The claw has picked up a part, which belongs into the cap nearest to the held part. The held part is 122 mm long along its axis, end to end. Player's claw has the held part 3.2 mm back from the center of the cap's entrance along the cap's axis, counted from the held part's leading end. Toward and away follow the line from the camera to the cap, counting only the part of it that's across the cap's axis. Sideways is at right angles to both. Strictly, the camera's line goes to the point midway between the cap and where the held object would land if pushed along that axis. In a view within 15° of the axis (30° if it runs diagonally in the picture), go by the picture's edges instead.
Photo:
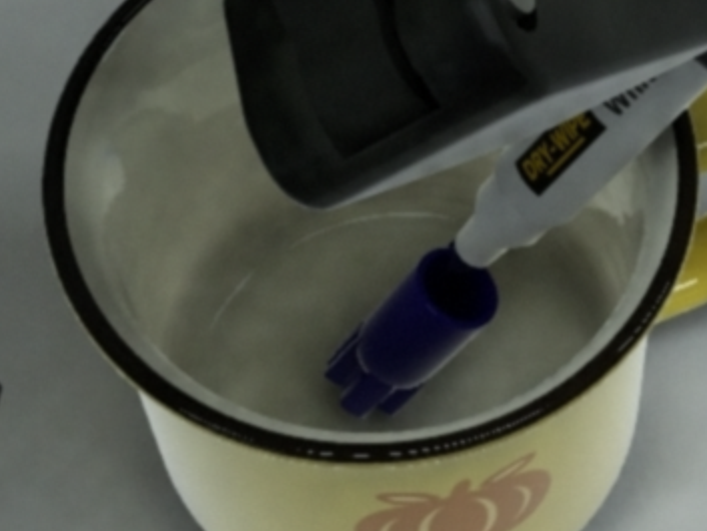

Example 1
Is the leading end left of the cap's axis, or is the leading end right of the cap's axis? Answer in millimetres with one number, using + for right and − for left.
-2.6

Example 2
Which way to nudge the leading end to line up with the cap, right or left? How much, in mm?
2.6 mm right

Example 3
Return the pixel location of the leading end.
(453, 269)

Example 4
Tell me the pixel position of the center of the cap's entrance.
(458, 287)

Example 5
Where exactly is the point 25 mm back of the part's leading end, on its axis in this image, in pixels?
(526, 195)

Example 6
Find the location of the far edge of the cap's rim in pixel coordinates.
(478, 266)

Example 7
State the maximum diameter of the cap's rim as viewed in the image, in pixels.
78

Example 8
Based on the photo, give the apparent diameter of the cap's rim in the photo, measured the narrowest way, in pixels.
58

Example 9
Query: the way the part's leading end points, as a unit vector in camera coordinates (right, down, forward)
[-0.54, 0.45, 0.71]

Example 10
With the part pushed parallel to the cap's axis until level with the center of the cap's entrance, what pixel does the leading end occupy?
(444, 279)
